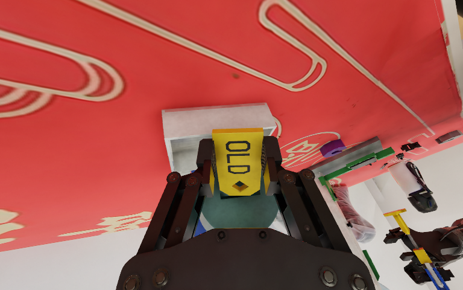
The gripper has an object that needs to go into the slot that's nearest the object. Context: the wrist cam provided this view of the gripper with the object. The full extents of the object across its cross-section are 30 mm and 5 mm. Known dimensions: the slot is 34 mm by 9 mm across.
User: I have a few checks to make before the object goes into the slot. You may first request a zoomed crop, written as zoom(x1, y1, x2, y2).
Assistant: zoom(180, 110, 300, 230)
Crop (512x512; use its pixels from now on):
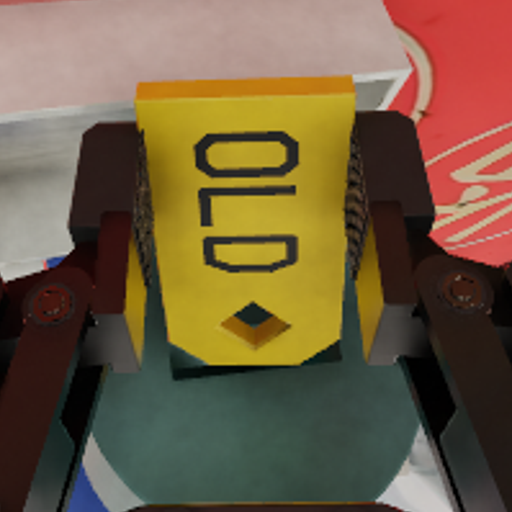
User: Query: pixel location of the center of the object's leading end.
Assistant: (254, 354)
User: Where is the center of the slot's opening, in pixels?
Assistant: (255, 347)
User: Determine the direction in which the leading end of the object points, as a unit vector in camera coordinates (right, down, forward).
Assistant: [0.05, 0.78, 0.62]
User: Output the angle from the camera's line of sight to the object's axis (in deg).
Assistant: 36.8
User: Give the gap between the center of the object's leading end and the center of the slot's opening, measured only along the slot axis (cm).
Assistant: 0.86
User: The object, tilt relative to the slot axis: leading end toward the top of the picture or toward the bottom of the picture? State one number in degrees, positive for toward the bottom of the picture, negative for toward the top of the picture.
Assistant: 20.7
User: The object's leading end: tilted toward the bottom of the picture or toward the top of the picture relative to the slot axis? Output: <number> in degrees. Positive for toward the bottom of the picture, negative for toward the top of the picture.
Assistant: 20.7
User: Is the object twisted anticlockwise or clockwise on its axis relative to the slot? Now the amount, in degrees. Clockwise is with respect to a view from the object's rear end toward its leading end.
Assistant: 11.5° clockwise
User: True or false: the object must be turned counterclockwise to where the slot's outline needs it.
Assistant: True
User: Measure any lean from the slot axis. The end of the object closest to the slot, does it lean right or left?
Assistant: It leans right.
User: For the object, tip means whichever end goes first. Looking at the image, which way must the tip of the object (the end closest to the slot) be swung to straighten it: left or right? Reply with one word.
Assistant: left
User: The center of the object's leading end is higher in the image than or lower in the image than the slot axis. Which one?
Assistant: Lower
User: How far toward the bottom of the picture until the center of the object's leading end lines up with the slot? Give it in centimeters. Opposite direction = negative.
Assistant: -0.38
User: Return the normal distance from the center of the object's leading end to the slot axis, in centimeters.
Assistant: 0.43
